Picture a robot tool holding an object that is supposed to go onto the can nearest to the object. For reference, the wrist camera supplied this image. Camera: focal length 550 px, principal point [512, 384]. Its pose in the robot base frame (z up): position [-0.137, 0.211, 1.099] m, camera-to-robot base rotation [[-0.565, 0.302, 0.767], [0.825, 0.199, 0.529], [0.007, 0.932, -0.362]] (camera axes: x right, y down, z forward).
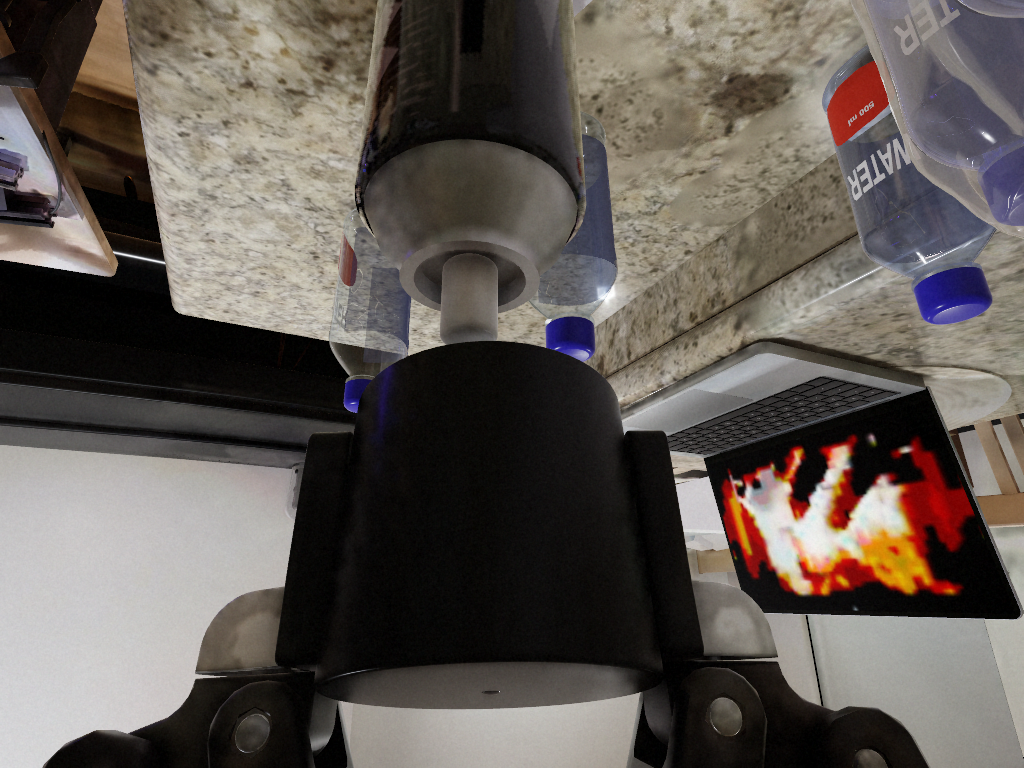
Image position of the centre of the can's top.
[468, 341]
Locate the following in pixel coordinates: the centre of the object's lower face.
[490, 422]
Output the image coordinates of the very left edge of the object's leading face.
[359, 422]
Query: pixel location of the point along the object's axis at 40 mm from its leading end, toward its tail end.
[491, 638]
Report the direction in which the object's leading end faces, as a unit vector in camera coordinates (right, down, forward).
[-0.03, -0.81, 0.59]
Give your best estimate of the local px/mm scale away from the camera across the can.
2.1
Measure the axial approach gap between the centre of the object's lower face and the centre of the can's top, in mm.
16 mm
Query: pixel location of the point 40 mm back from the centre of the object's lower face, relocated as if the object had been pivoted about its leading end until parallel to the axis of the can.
[488, 642]
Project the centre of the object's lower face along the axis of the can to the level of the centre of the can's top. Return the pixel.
[490, 348]
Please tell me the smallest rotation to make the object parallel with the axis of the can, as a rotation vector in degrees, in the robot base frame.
[-7, 13, 0]
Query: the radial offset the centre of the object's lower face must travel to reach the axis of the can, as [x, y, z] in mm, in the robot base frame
[-0.4, -5.5, 0.0]
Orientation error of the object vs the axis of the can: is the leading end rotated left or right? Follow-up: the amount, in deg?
0°
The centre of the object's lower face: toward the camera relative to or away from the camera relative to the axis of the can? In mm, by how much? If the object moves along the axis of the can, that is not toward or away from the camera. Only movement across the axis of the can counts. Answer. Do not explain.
Away, 3 mm
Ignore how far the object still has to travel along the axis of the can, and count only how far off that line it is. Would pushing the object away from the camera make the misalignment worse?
Yes
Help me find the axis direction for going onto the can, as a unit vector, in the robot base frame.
[0.00, 0.00, -1.00]
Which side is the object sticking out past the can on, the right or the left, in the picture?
right
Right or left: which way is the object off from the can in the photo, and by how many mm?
Right, 5 mm
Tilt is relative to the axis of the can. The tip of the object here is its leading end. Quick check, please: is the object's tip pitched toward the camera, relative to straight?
No
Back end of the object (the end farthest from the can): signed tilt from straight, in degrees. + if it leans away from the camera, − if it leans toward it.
-15°
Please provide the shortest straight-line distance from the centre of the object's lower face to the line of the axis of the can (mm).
6 mm
